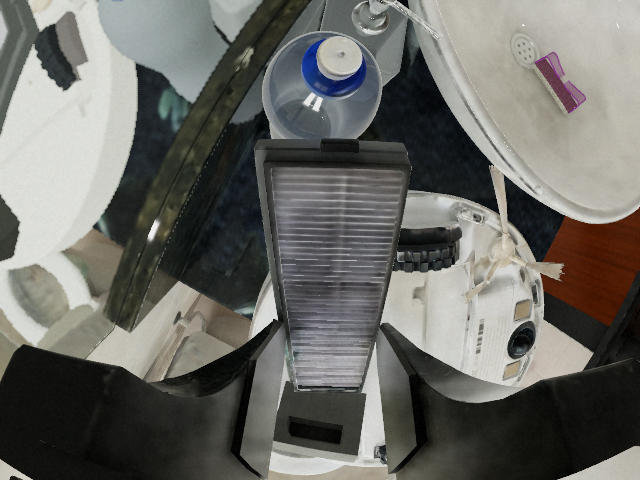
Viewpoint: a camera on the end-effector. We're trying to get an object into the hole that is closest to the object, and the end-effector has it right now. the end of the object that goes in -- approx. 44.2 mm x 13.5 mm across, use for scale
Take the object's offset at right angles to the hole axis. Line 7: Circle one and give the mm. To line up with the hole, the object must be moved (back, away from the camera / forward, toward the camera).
Forward, toward the camera, 2.3 mm

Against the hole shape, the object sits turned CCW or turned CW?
CCW

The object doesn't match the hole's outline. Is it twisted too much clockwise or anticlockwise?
anticlockwise

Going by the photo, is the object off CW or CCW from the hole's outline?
It's off 9° CCW.

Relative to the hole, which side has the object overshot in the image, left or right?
Right

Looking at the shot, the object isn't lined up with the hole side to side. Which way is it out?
Right
